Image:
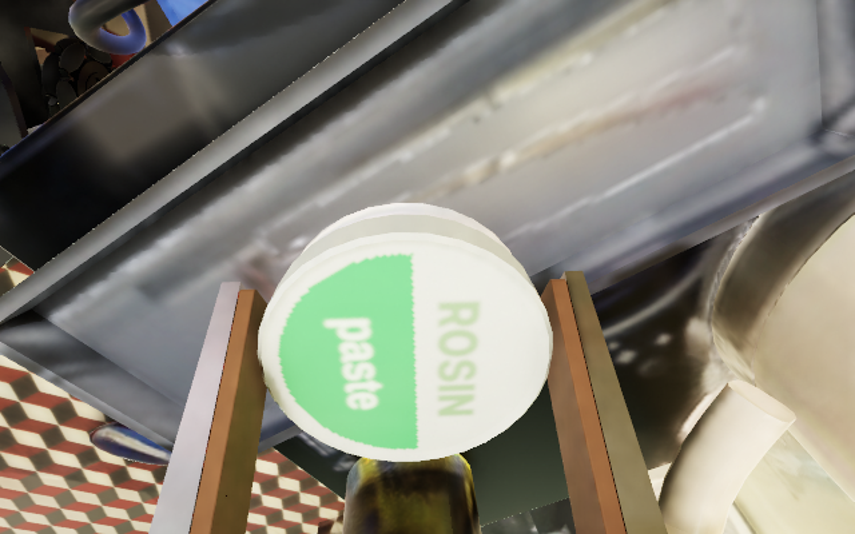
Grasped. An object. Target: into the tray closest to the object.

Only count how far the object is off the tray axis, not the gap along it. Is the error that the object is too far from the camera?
Yes

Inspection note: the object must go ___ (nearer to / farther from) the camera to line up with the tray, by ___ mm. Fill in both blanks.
Nearer to, 7.2 mm

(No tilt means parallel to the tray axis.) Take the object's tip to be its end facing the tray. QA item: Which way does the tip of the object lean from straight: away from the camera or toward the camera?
The tip leans 5° away from the camera.

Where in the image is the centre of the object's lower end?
[407, 316]

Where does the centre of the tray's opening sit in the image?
[404, 243]

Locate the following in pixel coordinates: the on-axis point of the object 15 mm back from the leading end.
[407, 357]

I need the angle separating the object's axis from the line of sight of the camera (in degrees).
35°

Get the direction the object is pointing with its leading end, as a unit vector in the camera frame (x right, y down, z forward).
[-0.04, -0.48, 0.88]

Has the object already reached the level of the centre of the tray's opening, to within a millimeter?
No

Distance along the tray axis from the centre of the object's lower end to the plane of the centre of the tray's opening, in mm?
23.1 mm

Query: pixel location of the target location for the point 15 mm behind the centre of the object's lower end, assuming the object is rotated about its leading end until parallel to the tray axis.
[409, 361]

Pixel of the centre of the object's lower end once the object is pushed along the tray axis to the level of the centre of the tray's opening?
[405, 264]

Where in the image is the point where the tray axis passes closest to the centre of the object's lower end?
[406, 292]
